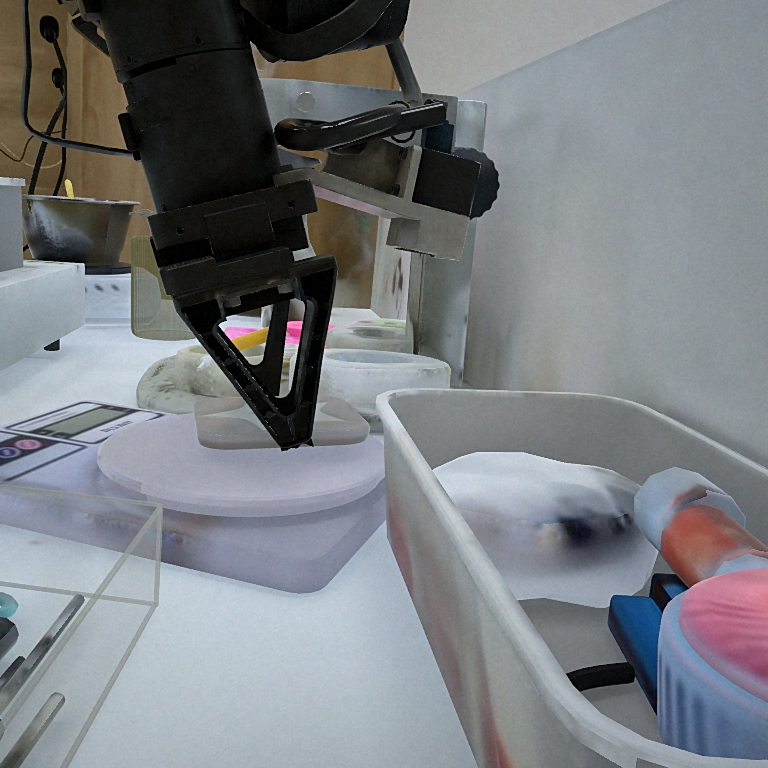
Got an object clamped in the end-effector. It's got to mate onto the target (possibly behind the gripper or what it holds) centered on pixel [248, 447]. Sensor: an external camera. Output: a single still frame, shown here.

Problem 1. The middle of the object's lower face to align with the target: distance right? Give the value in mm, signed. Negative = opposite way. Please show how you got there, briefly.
Lower end at (277,426), target at (248,447)
Gap along the axis ≈ 4.3 mm
Pushed straight on, it lands at (277,435)
Its miss has a component of 28.2 px right
Scale that way ≈ 2.23 px/mm
Offset = 28.2 / 2.23 = 12.6 mm
So: -12.6
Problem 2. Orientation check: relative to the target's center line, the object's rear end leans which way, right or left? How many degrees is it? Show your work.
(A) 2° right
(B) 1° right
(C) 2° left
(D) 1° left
Lower end at (277,426)
10 mm back along its center line: (277,405)
If it were straight, that would be at (278,405)
The difference has a component of 0.8 px left
At about 2.19 px/mm, that's 0.8 / 2.19 = 0.4 mm
Its rear end leans asin(0.4 / 10) = 2° that way, so its lower end points right
So: C
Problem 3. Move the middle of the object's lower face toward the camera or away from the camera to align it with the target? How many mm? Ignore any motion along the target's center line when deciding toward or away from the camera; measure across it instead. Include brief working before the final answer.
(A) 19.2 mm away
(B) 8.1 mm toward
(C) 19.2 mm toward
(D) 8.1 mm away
Lower end at (277,426), target at (248,447)
Gap along the axis ≈ 4.3 mm
Pushed straight on, it lands at (277,435)
Its miss has a component of 12.3 px away from the camera
Scale that way ≈ 0.64 px/mm
Offset = 12.3 / 0.64 = 19.2 mm
So: C
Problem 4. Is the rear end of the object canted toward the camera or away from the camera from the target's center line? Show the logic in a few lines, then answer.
Lower end at (277,426)
10 mm back along its center line: (277,405)
If it were straight, that would be at (278,405)
The difference has a component of 0.2 px away from the camera
At about 0.54 px/mm, that's 0.2 / 0.54 = 0.4 mm
Its rear end leans asin(0.4 / 10) = 2° that way, so its lower end points toward the camera
So: away
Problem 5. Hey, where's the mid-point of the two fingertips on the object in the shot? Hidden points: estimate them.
(279,419)
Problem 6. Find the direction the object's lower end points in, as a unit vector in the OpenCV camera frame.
[-0.03, 0.98, 0.18]
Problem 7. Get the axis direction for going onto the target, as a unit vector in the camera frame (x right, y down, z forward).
[-0.07, 0.97, 0.22]
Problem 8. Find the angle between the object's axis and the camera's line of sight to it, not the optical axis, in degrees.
76°
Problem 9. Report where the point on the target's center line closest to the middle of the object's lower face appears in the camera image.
(249,437)
